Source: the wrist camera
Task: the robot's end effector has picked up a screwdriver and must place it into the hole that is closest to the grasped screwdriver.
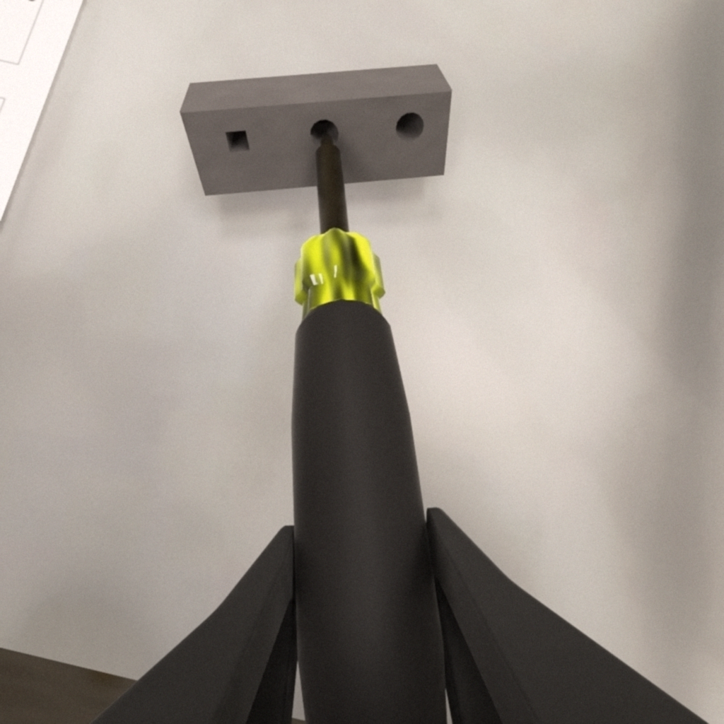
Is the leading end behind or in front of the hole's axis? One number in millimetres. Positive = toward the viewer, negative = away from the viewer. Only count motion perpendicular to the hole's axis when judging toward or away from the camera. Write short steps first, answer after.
Leading end at (325, 129), hole at (324, 134)
Gap along the axis ≈ 1.3 mm
Pushed straight in, it lands at (325, 128)
Its miss has a component of 6.1 px toward the viewer
Scale that way ≈ 2.76 px/mm
Offset = 6.1 / 2.76 = 2.2 mm
Answer: 2.2
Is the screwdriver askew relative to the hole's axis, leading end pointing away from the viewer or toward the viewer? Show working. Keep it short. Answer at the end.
Leading end at (325, 129)
50 mm back along its center line: (334, 226)
If it were straight, that would be at (334, 201)
The difference has a component of 25.6 px away from the viewer
At about 2.91 px/mm, that's 25.6 / 2.91 = 8.8 mm
Its rear end leans asin(8.8 / 50) = 10° that way, so its leading end points toward the viewer
Answer: Toward
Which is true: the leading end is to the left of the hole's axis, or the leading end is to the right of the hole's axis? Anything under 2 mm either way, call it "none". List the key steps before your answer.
Leading end at (325, 129), hole at (324, 134)
Gap along the axis ≈ 1.3 mm
Pushed straight in, it lands at (325, 128)
Its miss has a component of 2.0 px to the right
Scale that way ≈ 2.71 px/mm
Offset = 2.0 / 2.71 = 0.7 mm
Answer: none
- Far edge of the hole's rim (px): (326, 148)
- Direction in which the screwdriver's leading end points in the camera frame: [-0.09, -0.85, 0.52]
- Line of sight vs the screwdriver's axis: 33°
